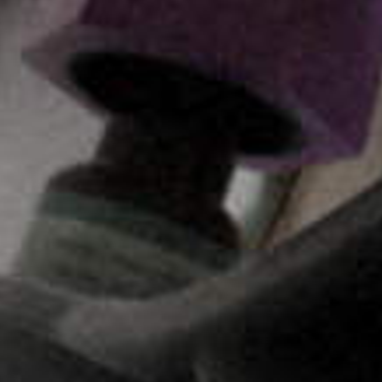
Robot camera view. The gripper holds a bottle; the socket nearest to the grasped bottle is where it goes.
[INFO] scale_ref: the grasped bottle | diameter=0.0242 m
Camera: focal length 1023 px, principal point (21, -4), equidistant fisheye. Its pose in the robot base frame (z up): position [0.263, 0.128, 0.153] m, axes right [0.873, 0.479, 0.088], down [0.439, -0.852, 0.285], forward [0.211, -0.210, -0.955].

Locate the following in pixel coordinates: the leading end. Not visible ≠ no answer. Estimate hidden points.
(170, 144)
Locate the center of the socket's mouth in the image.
(185, 108)
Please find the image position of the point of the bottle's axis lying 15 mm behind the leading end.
(126, 267)
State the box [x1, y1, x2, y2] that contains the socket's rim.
[76, 55, 296, 154]
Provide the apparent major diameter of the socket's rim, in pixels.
231 px
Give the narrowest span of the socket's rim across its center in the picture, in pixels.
70 px
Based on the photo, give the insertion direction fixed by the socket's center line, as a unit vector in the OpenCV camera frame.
[0.35, -0.87, 0.34]
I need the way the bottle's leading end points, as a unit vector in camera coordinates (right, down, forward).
[0.36, -0.87, 0.34]
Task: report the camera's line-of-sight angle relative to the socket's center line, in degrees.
73°
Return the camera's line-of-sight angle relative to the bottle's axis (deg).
75°
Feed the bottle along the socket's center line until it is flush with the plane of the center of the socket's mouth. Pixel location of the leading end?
(178, 121)
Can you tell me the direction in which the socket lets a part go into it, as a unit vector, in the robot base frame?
[0.00, 0.84, -0.54]
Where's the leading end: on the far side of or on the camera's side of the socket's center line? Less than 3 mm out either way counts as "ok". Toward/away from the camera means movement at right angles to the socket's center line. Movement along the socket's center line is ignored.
far side
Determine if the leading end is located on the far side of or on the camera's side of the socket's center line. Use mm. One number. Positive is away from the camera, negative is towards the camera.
5.8
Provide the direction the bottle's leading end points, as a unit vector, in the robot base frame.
[0.01, 0.84, -0.54]
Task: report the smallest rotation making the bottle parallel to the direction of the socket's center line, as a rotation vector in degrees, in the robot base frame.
[0, 0, 1]
